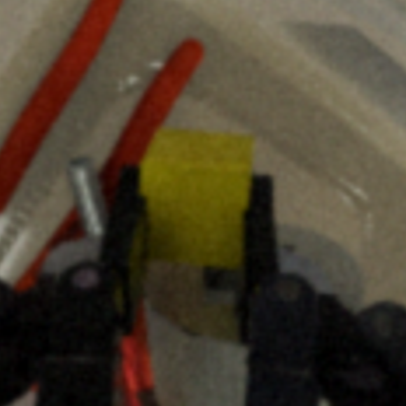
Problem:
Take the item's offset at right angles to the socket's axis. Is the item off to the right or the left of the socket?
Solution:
It's off to the left.
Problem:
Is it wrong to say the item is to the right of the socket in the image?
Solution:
Yes
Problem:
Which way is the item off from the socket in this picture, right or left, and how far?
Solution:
Left, 14.6 mm
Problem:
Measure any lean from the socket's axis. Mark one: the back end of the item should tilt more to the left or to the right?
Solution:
left
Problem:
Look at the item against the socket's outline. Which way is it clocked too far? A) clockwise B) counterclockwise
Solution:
A
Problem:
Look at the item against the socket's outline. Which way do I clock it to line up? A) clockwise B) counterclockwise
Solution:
B
